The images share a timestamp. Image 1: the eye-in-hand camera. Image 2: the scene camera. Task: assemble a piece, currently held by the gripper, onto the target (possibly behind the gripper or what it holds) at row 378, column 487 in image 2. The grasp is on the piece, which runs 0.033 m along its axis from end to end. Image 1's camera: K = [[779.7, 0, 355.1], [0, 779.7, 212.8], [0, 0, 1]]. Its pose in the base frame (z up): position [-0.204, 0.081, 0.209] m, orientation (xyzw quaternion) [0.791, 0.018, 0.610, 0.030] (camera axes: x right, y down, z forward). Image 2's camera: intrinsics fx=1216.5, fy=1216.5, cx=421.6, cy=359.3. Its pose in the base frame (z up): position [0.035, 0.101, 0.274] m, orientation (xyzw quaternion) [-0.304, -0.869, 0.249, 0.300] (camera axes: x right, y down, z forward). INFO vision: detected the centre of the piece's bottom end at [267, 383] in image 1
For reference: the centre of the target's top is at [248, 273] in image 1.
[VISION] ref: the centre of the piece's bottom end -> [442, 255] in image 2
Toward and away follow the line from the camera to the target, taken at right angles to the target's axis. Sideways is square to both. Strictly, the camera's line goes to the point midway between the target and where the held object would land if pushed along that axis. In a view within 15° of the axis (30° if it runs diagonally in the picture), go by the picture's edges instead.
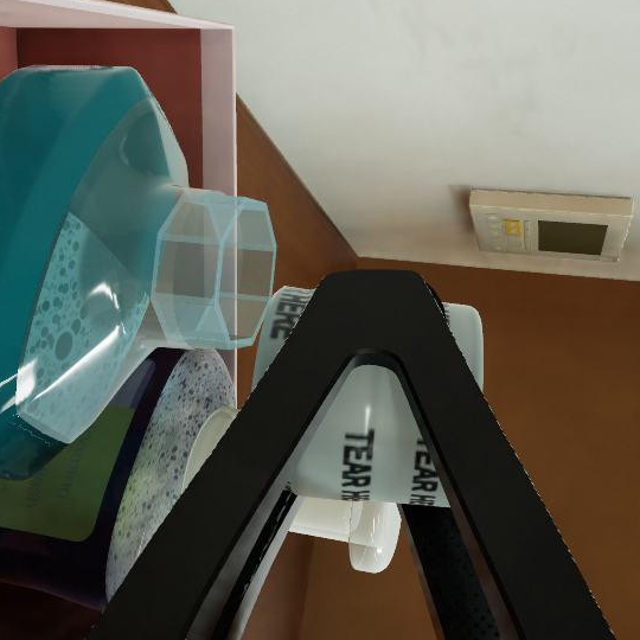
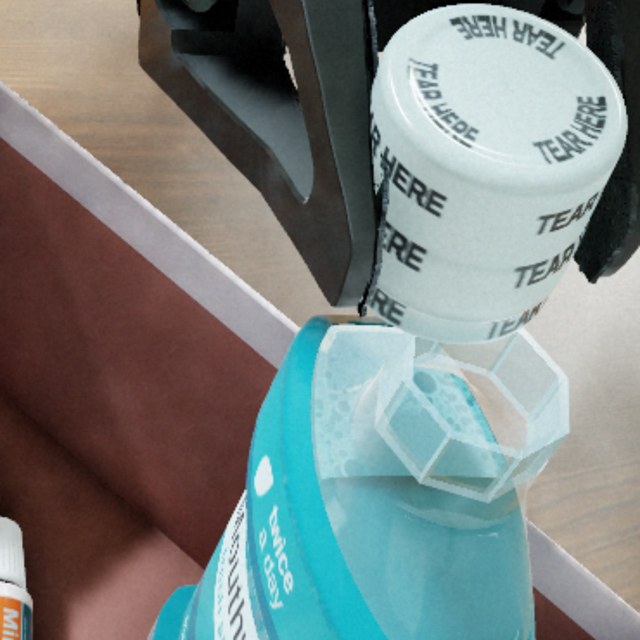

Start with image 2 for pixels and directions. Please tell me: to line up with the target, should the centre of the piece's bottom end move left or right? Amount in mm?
14.4 mm right

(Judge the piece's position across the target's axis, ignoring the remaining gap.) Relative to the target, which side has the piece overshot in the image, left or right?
Left

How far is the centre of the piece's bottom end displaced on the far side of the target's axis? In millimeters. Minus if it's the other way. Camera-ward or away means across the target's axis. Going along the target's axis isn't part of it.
9.8

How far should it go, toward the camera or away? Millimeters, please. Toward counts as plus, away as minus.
+9.8 mm

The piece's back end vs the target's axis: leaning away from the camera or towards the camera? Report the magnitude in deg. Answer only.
10.1 deg towards

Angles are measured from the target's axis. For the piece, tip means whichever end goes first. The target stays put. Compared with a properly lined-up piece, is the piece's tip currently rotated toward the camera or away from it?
The tip is rotated 10.1° away from the camera.
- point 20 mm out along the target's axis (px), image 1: [363, 284]
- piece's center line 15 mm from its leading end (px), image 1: [360, 393]
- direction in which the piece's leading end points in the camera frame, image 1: [-0.99, -0.09, 0.06]
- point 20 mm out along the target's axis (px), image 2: [552, 283]
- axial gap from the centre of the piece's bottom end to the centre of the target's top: 6.3 mm
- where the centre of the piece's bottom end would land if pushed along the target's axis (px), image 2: [425, 285]
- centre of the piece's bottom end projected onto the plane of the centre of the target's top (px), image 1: [231, 379]
